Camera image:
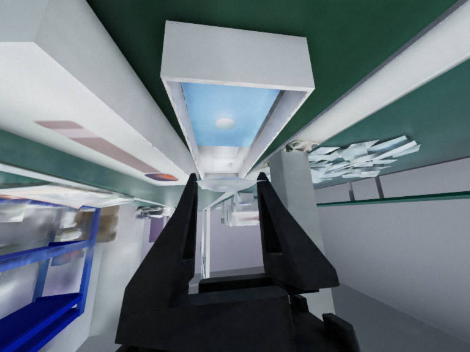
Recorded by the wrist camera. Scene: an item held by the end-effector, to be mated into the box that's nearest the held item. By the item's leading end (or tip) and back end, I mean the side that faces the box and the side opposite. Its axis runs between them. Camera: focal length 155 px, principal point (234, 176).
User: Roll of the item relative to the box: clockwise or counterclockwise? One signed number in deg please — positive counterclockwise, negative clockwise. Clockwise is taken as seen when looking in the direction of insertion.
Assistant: 2
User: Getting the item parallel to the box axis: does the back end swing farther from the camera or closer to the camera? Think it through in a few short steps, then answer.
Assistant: If it were straight, the item would be seen about 78° from end-on
It's seen about 82° from end-on
Its back end leans 82 - 78 = 4° farther from the camera, so its leading end points closer to the camera
Answer: closer
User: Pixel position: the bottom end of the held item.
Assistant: (225, 179)
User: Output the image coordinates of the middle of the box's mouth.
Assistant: (225, 164)
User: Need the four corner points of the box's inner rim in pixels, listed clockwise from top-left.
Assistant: (166, 81), (309, 91), (238, 182), (203, 182)
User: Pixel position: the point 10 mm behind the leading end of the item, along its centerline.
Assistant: (225, 189)
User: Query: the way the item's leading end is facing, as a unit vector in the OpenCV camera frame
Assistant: [-0.01, -0.99, 0.16]
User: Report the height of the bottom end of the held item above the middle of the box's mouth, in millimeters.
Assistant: 22.9
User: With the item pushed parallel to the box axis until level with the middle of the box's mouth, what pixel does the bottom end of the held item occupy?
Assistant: (225, 157)
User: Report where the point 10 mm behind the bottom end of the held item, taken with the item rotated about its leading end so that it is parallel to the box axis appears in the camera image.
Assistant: (225, 189)
